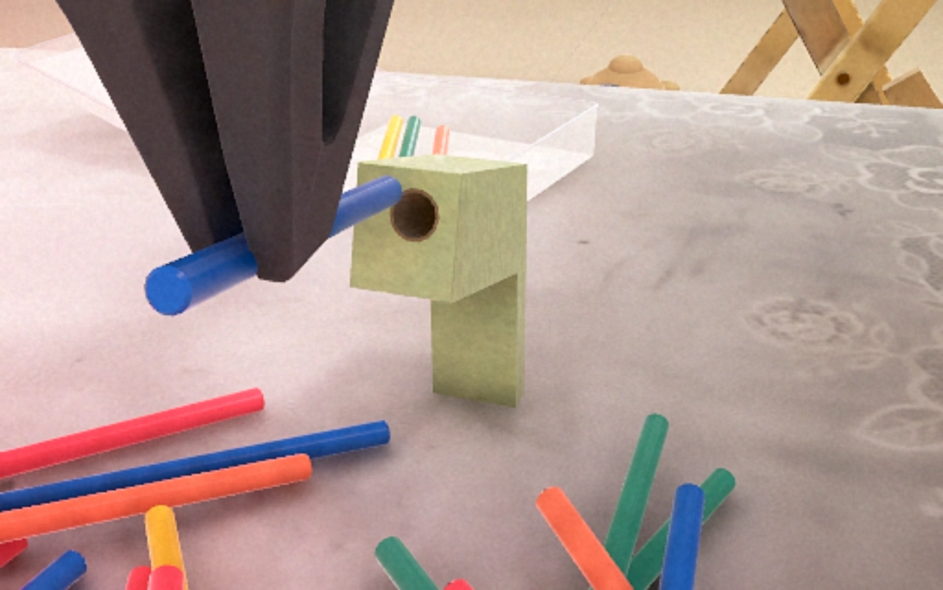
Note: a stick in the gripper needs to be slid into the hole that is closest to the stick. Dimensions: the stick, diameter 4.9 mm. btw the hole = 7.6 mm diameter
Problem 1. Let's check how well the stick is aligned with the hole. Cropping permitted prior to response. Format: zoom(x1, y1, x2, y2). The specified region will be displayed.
zoom(290, 110, 480, 300)
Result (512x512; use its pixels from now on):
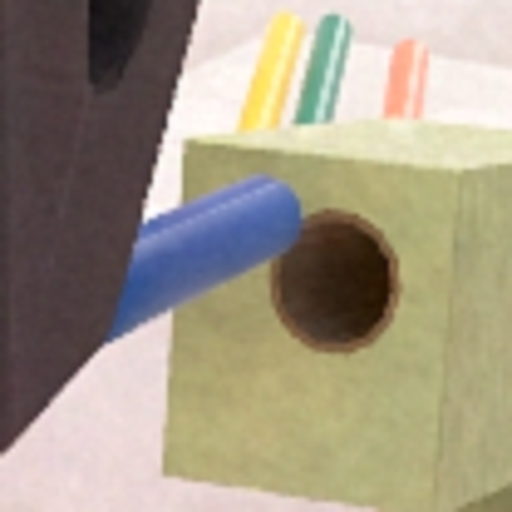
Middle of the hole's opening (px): (334, 282)
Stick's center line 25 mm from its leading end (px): (129, 278)
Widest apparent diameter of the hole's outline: 126 px
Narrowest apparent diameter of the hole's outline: 112 px
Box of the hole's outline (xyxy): [277, 220, 392, 344]
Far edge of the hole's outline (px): (278, 292)
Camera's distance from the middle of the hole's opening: 18.2 cm
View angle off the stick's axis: 18 deg
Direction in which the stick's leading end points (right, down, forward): [0.20, -0.21, 0.95]
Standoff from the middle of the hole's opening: 6 mm
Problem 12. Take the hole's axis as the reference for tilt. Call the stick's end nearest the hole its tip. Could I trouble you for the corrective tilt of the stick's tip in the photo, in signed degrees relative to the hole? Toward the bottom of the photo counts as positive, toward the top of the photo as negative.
+5°
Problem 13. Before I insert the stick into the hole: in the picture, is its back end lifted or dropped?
Dropped
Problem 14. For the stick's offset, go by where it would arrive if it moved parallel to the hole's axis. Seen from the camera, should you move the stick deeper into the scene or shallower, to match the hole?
Shallower
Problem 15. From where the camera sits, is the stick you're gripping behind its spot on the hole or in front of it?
Behind
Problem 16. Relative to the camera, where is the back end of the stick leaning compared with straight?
Toward the camera
